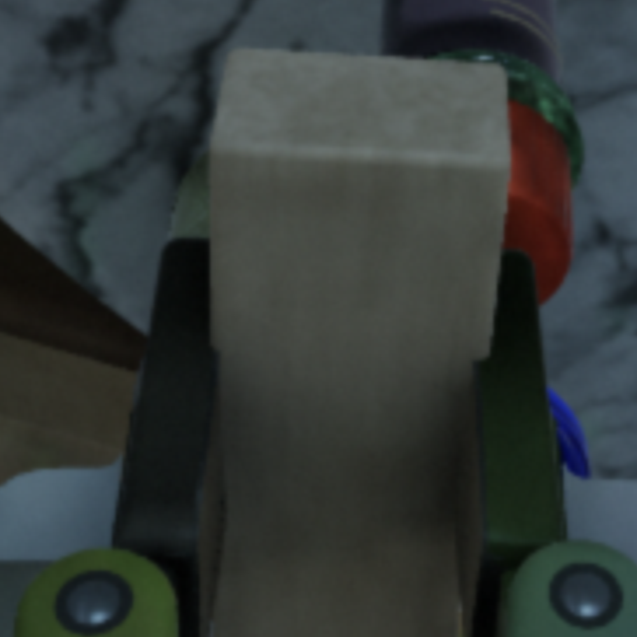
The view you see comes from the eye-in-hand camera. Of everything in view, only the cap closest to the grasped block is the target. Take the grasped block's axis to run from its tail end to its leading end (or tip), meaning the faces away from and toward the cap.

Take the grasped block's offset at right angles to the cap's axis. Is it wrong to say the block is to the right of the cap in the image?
Yes

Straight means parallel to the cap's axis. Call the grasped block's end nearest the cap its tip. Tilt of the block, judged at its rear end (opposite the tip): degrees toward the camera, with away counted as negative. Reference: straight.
3°

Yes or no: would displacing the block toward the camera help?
No
